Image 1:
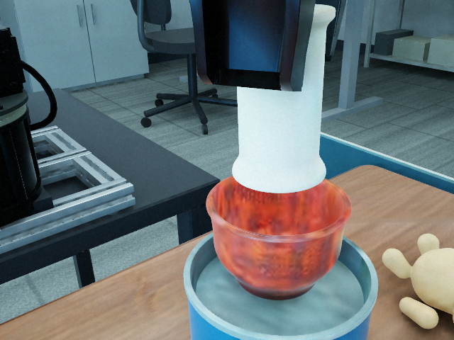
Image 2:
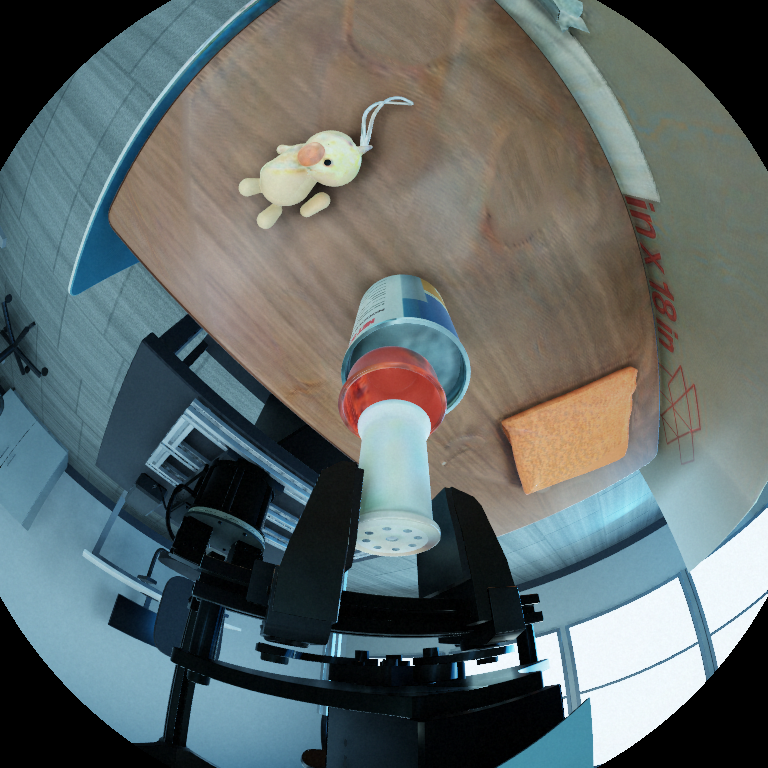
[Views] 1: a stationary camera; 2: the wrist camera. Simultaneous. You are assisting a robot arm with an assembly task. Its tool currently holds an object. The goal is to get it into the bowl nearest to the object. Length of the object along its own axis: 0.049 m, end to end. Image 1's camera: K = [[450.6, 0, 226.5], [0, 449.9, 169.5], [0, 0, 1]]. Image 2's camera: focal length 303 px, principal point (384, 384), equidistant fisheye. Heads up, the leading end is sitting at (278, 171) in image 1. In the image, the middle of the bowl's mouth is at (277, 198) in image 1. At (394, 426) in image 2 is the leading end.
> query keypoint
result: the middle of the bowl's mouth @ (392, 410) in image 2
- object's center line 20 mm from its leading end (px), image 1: (279, 111)
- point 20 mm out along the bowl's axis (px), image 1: (279, 141)
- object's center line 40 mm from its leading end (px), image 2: (392, 515)
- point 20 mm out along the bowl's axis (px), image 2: (392, 444)
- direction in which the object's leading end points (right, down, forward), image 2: [0.04, -0.60, 0.80]
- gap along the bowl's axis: 10.0 mm
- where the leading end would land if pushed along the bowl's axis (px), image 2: (394, 410)
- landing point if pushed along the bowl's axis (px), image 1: (277, 199)

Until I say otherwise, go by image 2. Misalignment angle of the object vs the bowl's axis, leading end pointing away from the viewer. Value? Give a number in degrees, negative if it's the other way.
-0.9
